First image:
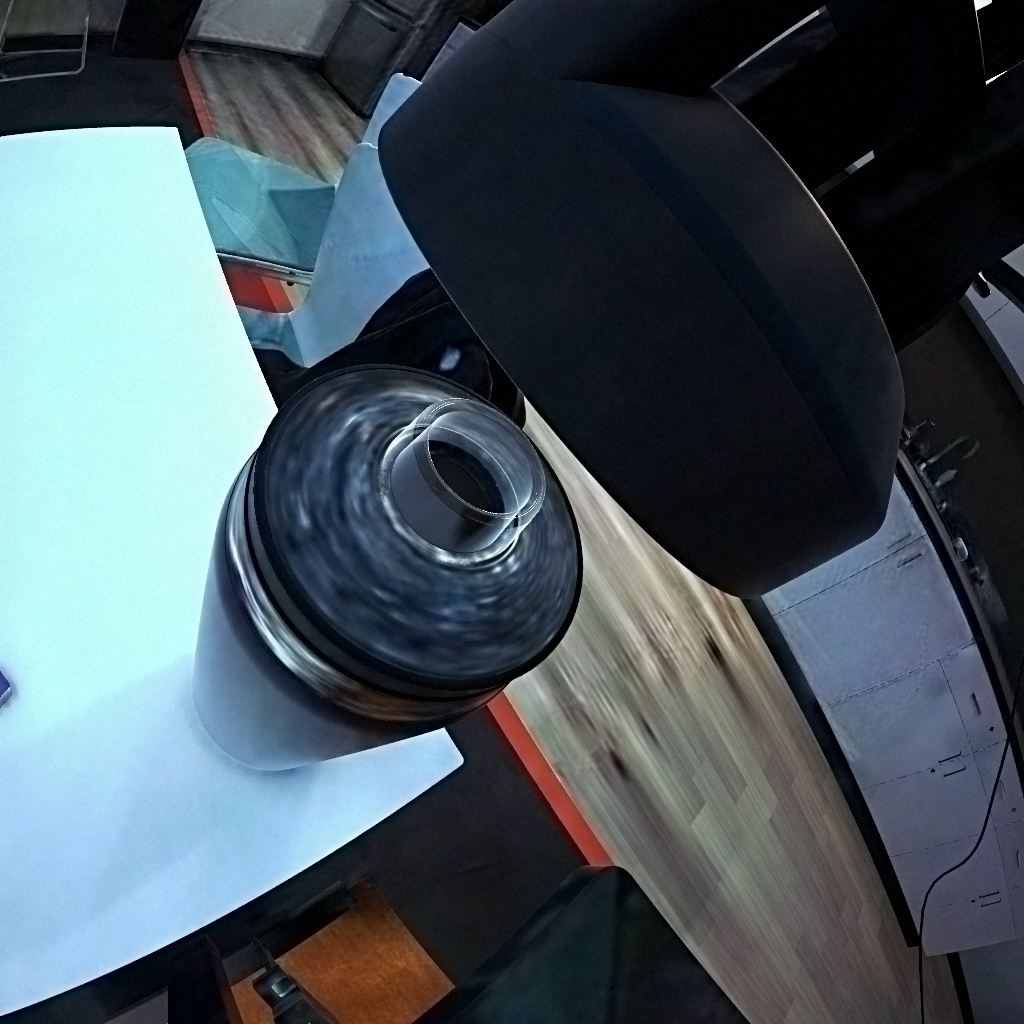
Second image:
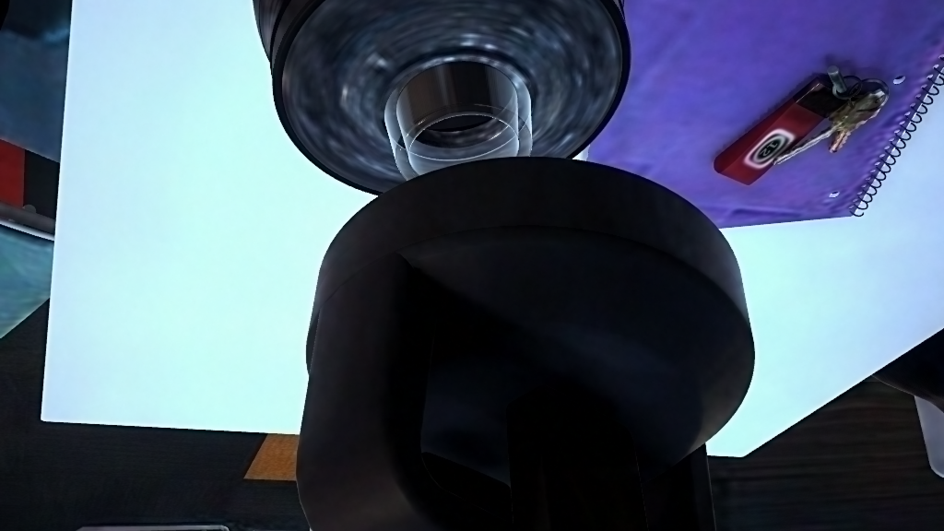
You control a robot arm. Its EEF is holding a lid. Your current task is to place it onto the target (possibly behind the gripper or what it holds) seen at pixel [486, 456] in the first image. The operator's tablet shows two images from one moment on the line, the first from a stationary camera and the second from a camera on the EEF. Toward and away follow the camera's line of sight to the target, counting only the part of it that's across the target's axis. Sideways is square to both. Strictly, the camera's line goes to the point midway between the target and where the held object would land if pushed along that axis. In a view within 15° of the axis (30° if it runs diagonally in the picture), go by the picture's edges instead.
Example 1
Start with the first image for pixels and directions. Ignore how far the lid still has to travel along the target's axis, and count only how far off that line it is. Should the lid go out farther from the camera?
Yes
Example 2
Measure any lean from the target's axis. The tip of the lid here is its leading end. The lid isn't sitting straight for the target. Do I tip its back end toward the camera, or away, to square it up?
Toward
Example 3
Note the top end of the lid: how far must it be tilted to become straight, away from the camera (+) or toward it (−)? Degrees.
-9°
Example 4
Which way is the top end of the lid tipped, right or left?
It's tipped right.
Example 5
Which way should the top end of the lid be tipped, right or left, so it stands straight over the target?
It should be tipped left.
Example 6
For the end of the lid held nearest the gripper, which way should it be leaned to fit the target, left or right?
left
